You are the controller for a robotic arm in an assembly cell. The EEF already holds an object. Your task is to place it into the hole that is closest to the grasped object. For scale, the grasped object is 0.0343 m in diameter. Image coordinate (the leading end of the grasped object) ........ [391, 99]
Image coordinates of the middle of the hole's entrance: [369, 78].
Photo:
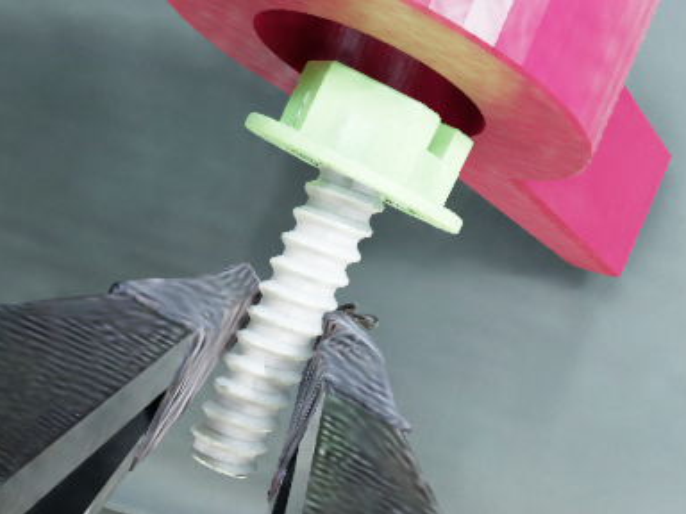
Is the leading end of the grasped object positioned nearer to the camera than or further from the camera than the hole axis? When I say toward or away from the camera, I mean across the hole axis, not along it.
Nearer
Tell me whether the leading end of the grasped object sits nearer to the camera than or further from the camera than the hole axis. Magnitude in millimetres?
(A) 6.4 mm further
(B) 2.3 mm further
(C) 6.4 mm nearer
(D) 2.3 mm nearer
C
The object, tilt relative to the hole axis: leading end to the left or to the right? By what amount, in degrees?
Right, 3 degrees
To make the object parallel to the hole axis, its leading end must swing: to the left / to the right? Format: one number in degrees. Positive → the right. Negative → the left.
-3
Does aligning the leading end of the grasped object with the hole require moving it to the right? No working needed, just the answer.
No
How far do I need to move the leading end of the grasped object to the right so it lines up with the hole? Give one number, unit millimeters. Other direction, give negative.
-4.1
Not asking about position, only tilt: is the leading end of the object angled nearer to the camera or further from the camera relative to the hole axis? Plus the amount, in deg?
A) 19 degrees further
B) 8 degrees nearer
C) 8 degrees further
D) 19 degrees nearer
B
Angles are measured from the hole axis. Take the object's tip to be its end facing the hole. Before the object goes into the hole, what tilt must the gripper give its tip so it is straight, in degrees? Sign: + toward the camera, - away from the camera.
-8°
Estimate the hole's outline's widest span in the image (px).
254 px
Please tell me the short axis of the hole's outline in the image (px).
70 px
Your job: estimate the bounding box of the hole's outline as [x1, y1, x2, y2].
[252, 9, 485, 136]
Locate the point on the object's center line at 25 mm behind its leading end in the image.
[315, 257]
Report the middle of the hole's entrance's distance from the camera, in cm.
15.8 cm
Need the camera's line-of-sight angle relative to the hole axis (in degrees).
75 degrees
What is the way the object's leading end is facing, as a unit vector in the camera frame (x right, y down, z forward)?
[0.44, -0.88, -0.16]
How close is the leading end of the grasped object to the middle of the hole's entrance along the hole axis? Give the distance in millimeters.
3.2 mm
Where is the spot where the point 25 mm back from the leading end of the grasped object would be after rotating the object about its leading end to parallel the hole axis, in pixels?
[323, 260]
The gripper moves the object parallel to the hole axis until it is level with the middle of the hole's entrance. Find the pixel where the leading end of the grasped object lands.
[399, 78]
